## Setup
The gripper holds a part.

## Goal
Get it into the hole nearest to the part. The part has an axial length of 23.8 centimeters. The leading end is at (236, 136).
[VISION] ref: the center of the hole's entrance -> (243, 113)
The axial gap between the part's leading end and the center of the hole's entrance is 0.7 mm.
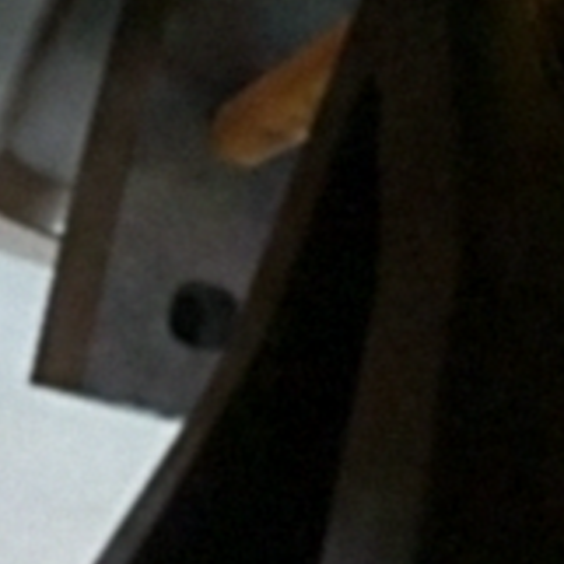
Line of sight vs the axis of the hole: 23°
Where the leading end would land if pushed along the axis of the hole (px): (234, 138)
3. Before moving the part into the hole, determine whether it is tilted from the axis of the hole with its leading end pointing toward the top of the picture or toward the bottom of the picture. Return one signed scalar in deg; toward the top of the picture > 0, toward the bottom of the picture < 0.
-1
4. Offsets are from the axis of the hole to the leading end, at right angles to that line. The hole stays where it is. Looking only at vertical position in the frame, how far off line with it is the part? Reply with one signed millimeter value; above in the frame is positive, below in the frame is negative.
-3.3 mm
